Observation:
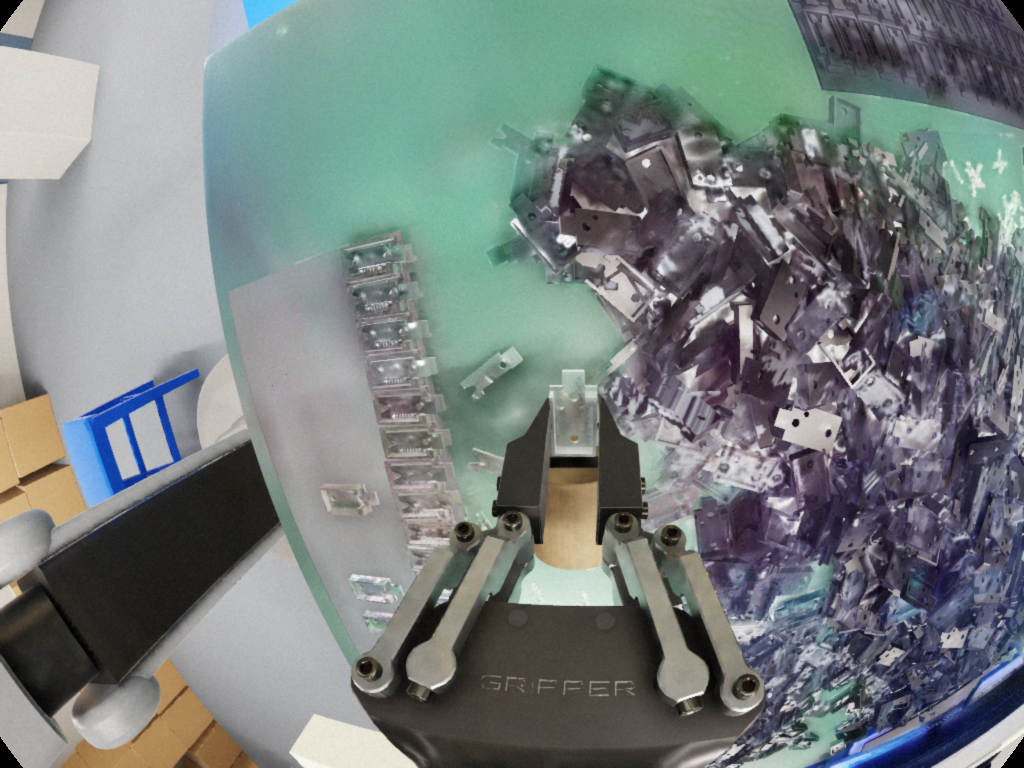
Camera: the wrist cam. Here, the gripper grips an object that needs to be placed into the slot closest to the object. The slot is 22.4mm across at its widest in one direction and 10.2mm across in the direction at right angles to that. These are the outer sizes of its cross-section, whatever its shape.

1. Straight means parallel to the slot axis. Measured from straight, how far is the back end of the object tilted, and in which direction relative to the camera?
16°, toward the camera
